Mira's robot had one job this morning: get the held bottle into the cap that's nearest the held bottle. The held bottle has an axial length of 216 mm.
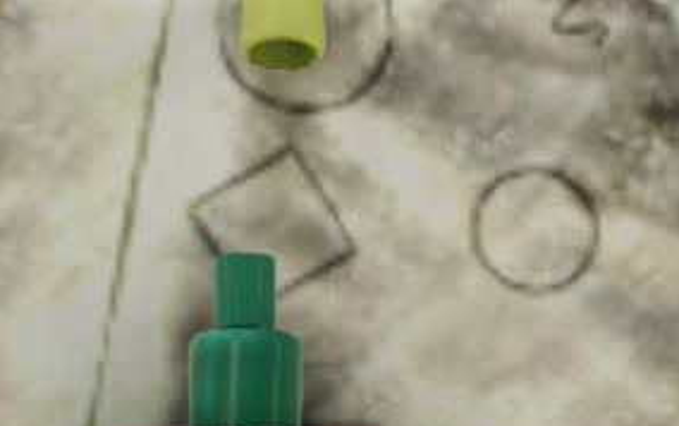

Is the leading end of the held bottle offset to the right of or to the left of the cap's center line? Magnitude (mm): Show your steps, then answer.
Leading end at [245, 259], cap at [282, 54]
Gap along the axis ≈ 28.5 mm
Pushed straight in, it lands at [247, 58]
Its miss has a component of 35.6 px to the left
Scale that way ≈ 7.1 px/mm
Offset = 35.6 / 7.1 = 5.0 mm
=> Left, 5.0 mm
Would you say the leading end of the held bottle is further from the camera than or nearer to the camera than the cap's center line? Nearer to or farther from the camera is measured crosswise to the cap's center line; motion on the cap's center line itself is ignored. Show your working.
Leading end at [245, 259], cap at [282, 54]
Gap along the axis ≈ 28.5 mm
Pushed straight in, it lands at [247, 58]
Its miss has a component of 5.0 px further from the camera
Scale that way ≈ 3.13 px/mm
Offset = 5.0 / 3.13 = 1.6 mm
=> Further
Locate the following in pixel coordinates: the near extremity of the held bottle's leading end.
[245, 252]
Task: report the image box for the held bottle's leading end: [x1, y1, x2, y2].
[214, 252, 276, 267]
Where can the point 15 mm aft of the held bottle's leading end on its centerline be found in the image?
[245, 365]
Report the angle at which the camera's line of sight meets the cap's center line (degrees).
66°
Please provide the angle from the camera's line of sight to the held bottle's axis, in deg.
76°
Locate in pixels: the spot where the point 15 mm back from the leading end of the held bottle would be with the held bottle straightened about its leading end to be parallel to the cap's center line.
[244, 366]
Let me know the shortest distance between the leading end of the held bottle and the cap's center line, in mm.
5.3 mm
